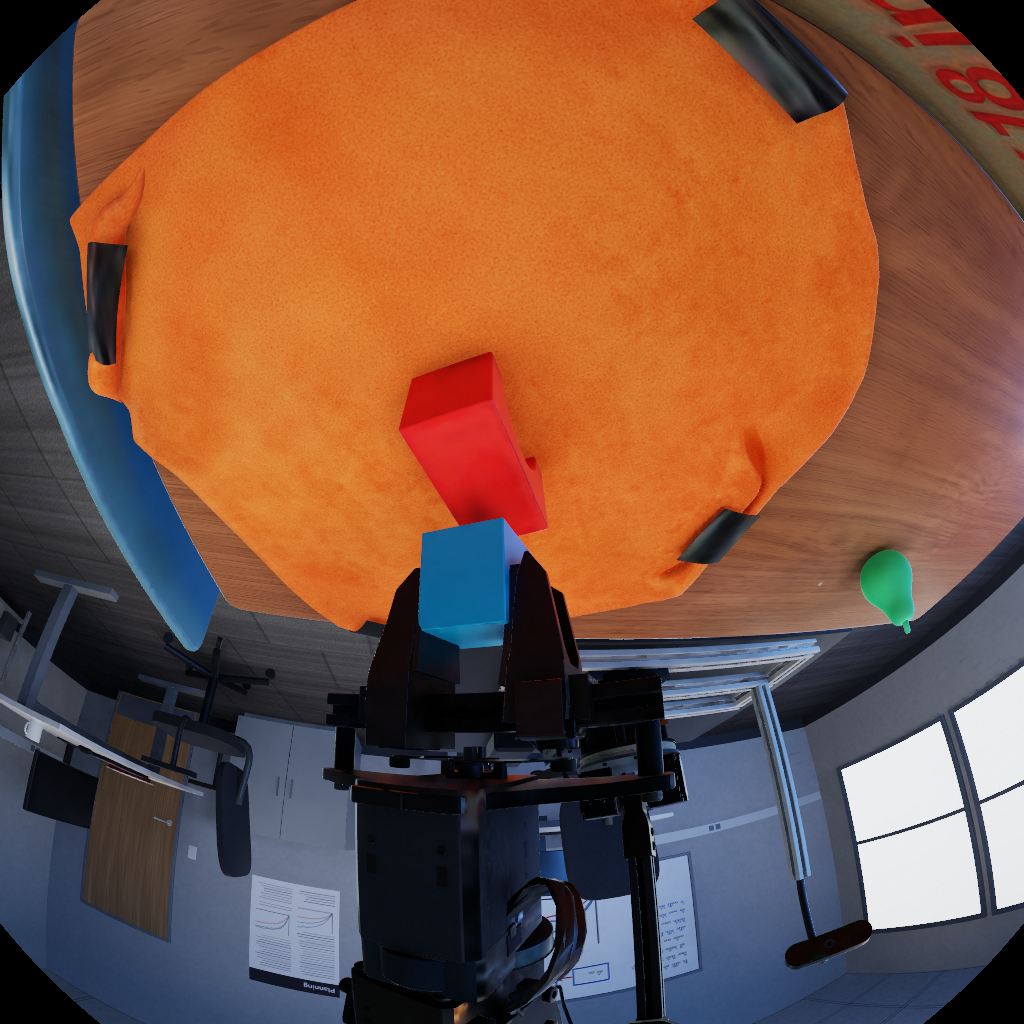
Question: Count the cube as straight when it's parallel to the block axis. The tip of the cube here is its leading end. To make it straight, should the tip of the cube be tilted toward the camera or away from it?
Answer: The tip should be tilted 15° away from the camera.
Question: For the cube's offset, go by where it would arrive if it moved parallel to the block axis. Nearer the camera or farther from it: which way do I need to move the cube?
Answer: Nearer the camera.
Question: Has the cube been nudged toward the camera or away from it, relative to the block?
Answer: Away from it
